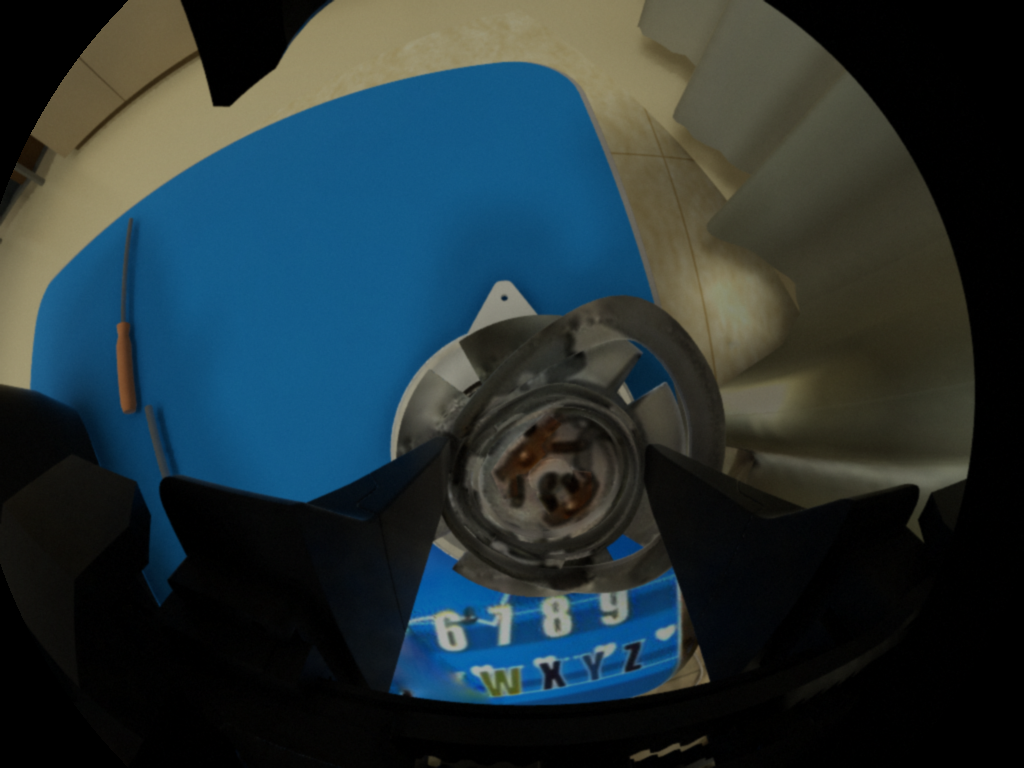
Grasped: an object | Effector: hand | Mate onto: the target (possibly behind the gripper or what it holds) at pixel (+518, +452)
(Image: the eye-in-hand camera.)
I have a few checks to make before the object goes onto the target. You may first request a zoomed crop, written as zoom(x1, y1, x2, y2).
zoom(310, 230, 770, 690)
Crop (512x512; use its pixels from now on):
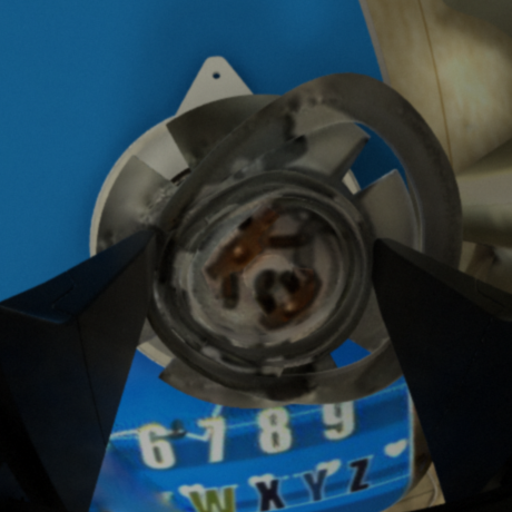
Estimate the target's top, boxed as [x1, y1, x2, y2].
[89, 103, 372, 384]
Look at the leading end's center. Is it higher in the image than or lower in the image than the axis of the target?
Lower
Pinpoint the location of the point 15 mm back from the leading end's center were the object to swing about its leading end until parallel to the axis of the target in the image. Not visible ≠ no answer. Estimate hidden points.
[267, 270]
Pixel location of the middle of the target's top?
[231, 247]
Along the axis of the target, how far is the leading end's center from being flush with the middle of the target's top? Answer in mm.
Unclear when looking along the axis: about 22 to 38 mm. A side view would help.
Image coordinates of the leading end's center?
[262, 264]
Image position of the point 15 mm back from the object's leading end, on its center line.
[267, 277]
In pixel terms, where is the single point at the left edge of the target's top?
[88, 244]
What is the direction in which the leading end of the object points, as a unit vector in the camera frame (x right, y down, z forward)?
[-0.01, -0.02, 1.00]
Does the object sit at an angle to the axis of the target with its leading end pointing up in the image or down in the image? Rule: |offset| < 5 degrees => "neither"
Up
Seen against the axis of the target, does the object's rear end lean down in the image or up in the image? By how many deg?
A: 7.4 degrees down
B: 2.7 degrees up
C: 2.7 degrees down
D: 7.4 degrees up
A
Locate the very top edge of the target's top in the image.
[231, 102]
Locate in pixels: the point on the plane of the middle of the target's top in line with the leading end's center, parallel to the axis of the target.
[255, 255]
